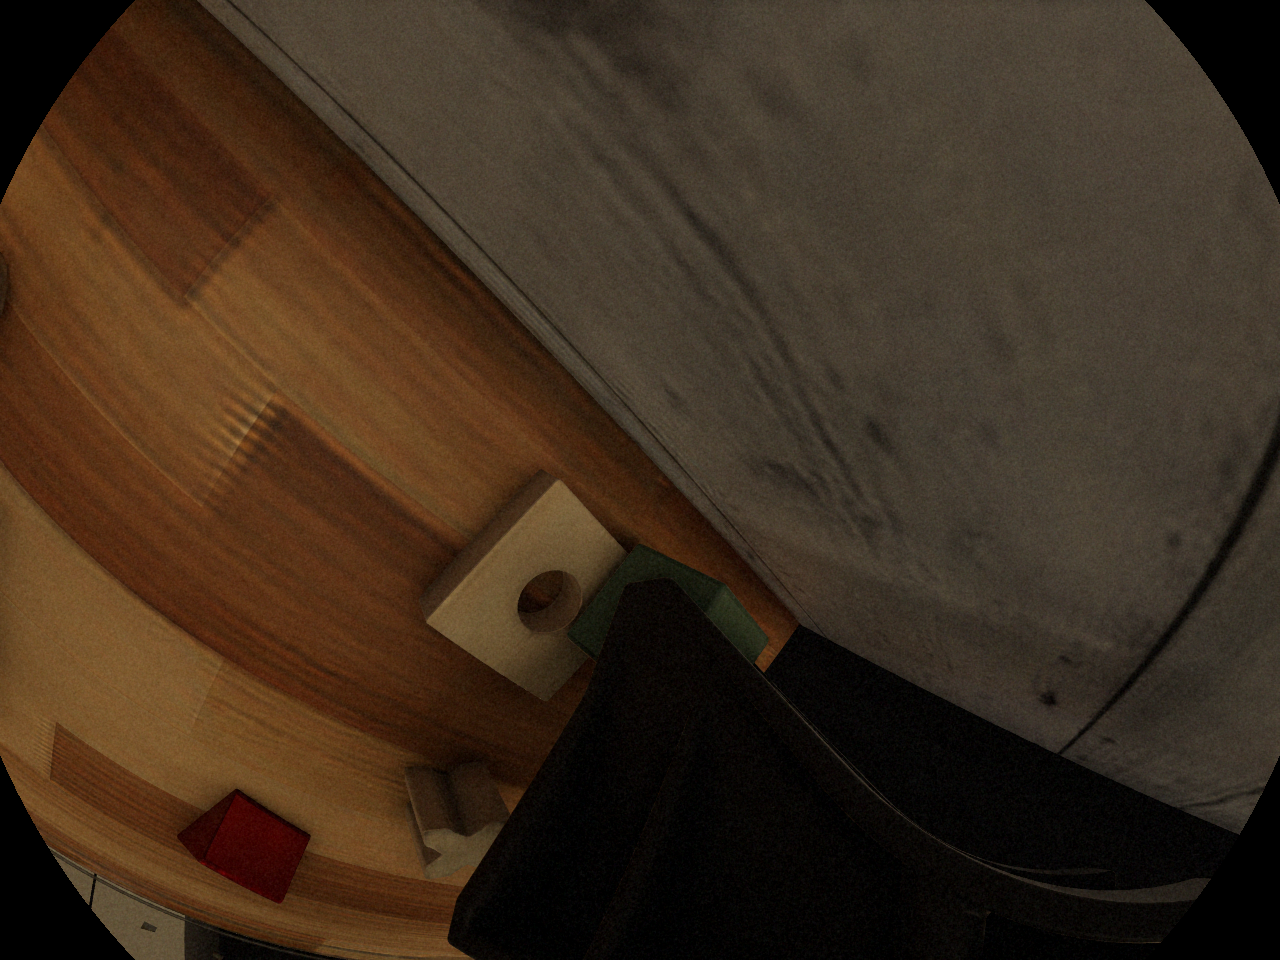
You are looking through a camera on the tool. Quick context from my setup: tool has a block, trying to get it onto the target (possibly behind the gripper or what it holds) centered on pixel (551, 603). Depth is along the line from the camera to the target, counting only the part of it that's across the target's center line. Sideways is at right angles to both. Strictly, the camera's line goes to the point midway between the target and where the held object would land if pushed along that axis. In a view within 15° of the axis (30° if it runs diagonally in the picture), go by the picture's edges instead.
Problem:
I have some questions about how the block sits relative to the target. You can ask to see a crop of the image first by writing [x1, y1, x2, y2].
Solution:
[240, 240, 830, 830]
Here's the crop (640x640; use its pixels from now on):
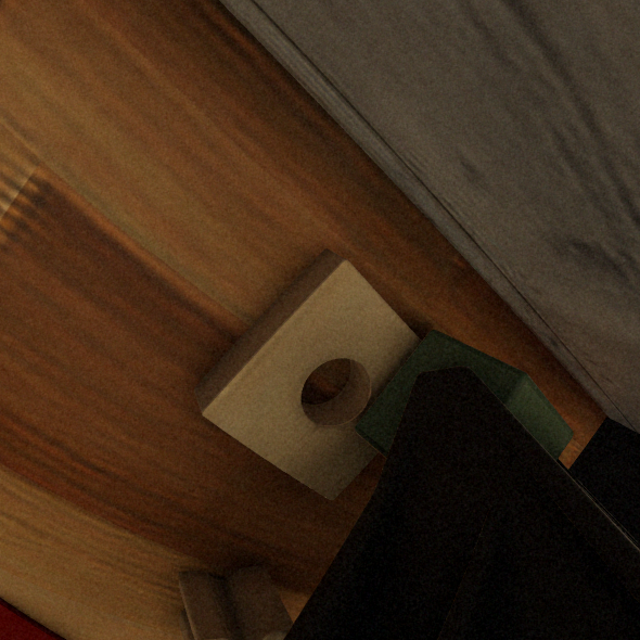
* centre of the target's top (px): (338, 394)
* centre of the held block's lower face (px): (425, 406)
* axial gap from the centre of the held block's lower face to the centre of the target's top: 2.4 mm
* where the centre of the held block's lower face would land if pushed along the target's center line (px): (420, 402)
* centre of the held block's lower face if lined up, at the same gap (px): (342, 398)

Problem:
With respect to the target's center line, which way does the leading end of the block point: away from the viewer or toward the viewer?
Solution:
toward

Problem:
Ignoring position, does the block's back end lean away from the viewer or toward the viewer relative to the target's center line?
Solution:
away

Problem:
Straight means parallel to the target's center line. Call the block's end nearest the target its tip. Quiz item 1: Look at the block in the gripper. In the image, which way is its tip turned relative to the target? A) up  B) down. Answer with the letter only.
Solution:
B

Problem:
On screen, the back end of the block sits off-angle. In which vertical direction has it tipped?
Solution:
Up

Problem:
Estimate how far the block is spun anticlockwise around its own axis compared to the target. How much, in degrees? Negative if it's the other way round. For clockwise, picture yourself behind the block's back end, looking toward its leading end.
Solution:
2

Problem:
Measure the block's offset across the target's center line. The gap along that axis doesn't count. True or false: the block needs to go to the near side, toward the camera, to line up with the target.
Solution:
True

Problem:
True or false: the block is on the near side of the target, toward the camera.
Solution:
False

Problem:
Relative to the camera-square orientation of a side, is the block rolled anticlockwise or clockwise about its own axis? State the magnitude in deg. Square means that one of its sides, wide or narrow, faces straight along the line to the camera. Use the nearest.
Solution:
clockwise, 5 degrees
